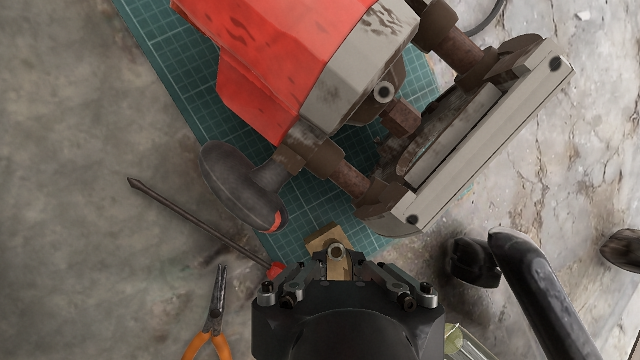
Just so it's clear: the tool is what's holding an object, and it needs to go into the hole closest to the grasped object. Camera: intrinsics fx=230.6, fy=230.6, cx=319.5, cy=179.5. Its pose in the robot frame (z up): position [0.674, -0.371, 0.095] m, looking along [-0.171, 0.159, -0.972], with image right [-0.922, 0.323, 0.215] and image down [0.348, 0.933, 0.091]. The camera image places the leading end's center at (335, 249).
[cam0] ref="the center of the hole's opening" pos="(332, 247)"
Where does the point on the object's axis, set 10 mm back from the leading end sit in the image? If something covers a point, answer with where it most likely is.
(336, 251)
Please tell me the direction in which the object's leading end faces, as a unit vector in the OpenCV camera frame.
[0.02, 0.12, 0.99]
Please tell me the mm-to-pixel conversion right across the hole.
1.0
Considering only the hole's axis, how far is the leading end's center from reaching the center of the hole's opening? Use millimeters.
Hard to tell when looking along the axis: probably 0 to 16 mm. A look from the side would help.
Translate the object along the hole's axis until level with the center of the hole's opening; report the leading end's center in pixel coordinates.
(335, 249)
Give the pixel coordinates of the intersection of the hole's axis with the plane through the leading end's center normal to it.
(332, 248)
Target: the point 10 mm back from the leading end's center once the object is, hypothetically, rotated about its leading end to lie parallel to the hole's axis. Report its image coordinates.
(336, 250)
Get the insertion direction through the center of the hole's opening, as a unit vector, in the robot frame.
[-0.06, 0.35, -0.93]
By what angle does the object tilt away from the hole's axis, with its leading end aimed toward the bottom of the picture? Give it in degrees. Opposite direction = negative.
-6
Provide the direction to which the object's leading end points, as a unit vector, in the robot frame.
[-0.15, 0.28, -0.95]
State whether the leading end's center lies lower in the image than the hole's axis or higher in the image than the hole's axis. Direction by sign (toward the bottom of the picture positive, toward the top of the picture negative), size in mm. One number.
1.2
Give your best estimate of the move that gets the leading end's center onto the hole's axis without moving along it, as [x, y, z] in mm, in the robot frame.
[2.5, -2.2, -1.0]
